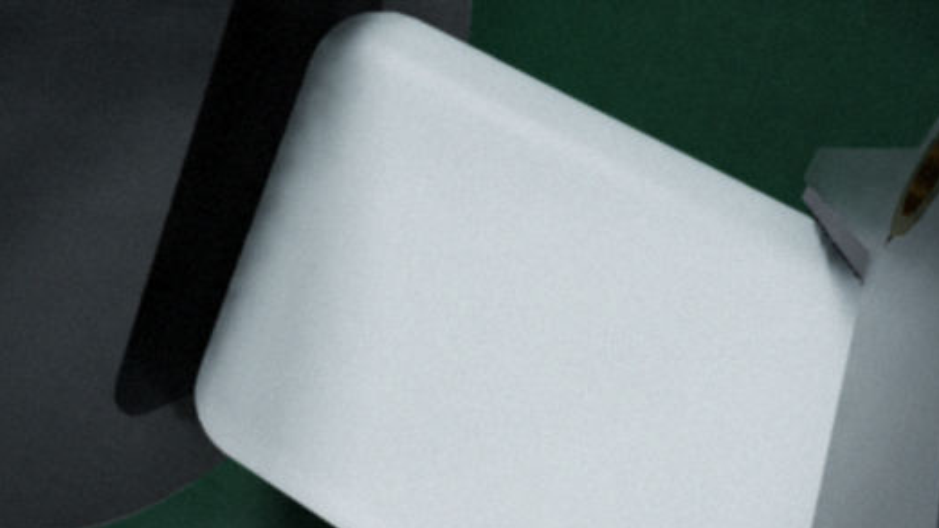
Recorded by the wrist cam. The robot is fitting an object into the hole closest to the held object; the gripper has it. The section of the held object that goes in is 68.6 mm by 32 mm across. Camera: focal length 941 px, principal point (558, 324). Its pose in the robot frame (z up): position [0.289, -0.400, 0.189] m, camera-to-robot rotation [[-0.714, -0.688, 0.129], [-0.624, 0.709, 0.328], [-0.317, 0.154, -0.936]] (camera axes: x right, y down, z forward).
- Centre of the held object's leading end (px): (296, 214)
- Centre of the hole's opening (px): (257, 189)
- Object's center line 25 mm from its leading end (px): (432, 293)
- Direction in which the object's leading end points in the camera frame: [-0.85, -0.48, 0.22]
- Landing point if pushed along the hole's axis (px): (282, 207)
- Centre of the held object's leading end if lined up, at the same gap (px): (272, 197)
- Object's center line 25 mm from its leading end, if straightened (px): (434, 291)
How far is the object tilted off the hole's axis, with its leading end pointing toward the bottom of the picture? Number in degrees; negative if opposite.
-1
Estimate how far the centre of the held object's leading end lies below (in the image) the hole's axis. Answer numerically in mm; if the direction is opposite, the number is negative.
1
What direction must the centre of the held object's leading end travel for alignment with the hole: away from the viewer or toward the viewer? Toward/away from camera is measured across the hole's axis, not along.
Toward
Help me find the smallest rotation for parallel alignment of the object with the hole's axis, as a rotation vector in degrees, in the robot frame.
[0, -1, 1]
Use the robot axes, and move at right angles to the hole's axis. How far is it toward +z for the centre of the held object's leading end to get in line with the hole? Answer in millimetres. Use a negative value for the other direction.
7
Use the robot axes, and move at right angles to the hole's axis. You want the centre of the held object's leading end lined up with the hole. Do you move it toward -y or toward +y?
-y
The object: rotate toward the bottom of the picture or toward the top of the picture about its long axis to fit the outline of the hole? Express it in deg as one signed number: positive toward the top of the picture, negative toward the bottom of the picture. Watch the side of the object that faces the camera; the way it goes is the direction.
0
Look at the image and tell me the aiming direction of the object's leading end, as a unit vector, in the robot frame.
[0.97, 0.26, -0.01]
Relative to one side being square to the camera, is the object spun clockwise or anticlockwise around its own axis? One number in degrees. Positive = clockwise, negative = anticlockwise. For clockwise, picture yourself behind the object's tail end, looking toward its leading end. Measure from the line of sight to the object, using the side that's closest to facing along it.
-20
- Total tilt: 1°
